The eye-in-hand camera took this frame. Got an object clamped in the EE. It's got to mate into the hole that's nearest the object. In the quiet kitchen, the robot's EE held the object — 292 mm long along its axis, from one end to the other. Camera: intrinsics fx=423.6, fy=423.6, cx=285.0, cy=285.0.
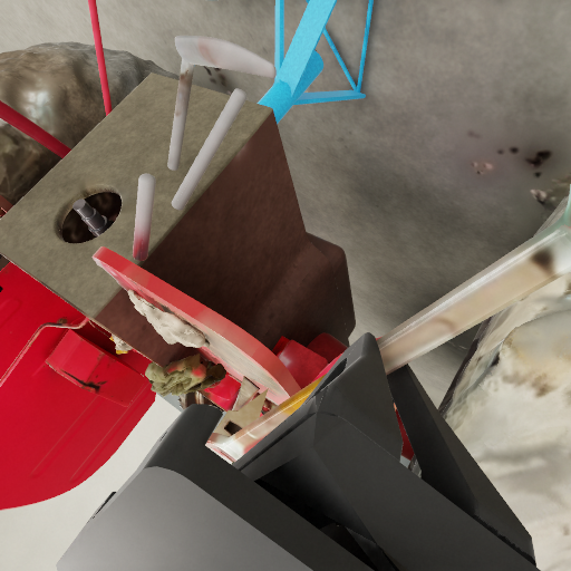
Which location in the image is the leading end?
(218, 457)
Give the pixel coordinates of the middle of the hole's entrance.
(238, 433)
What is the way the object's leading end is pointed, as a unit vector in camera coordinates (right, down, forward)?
[-0.45, 0.50, 0.74]
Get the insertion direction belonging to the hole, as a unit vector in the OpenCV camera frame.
[-0.07, 0.31, 0.95]
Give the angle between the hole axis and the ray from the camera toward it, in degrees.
2°
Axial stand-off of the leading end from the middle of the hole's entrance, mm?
Hard to tell from nearly end-on: roughly 228 to 288 mm. A side view would settle it.
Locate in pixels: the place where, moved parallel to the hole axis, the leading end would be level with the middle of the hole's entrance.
(234, 442)
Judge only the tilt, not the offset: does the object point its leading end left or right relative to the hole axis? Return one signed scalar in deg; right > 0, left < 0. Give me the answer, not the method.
-23
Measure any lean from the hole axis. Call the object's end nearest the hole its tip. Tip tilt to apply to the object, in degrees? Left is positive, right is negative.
-23°
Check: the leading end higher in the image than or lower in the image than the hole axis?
Lower
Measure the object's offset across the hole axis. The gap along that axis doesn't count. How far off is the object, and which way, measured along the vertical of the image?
11.0 mm toward the bottom
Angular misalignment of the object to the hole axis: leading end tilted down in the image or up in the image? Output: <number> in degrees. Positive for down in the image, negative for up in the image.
14
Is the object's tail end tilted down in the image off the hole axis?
No
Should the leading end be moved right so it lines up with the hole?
Yes
